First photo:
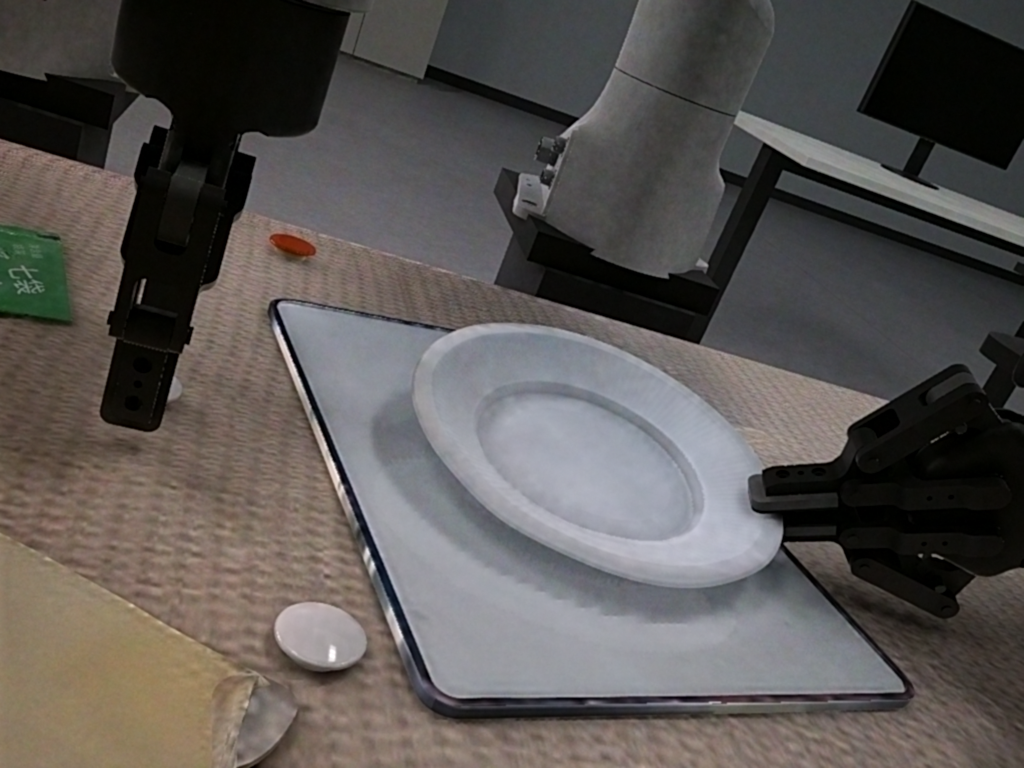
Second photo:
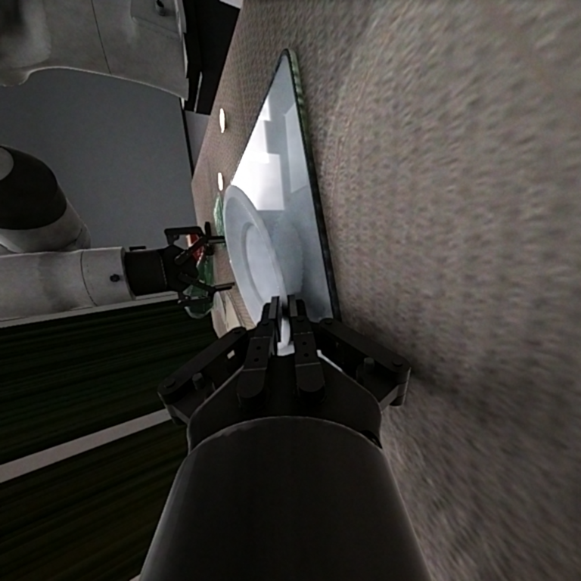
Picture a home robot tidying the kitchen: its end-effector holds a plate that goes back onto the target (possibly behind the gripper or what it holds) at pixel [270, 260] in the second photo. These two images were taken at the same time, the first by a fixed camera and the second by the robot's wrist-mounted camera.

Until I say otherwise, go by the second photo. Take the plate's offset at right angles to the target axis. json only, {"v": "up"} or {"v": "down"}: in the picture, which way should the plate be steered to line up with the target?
{"v": "up"}
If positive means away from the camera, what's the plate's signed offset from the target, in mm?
-8 mm
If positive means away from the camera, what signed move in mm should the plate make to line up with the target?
+8 mm
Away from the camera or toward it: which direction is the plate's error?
Toward the camera.
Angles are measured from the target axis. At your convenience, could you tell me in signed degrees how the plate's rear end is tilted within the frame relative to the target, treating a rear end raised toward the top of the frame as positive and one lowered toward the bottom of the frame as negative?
-8°
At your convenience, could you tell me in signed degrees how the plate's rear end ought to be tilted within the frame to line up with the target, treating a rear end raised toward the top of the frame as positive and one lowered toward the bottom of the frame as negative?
+8°
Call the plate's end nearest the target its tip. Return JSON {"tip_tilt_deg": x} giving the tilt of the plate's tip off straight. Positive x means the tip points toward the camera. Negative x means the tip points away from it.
{"tip_tilt_deg": 2}
